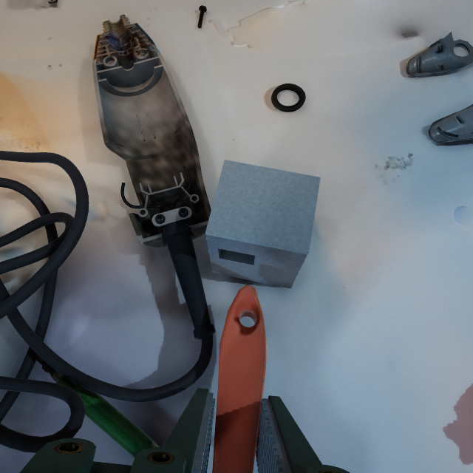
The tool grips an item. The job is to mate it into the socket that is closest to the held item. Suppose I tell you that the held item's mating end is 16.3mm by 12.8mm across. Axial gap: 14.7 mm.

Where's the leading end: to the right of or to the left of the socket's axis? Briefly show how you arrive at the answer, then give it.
Leading end at (248, 289), socket at (236, 257)
Gap along the axis ≈ 14.7 mm
Pushed straight in, it lands at (254, 259)
Its miss has a component of 18.4 px to the right
Scale that way ≈ 2.1 px/mm
Offset = 18.4 / 2.1 = 8.8 mm
=> Right
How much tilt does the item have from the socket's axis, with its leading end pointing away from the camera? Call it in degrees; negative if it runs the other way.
4
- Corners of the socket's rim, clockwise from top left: (217, 248), (255, 255), (253, 265), (219, 258)
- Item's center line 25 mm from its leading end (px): (241, 343)
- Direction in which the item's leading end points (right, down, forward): [0.13, -0.89, 0.44]
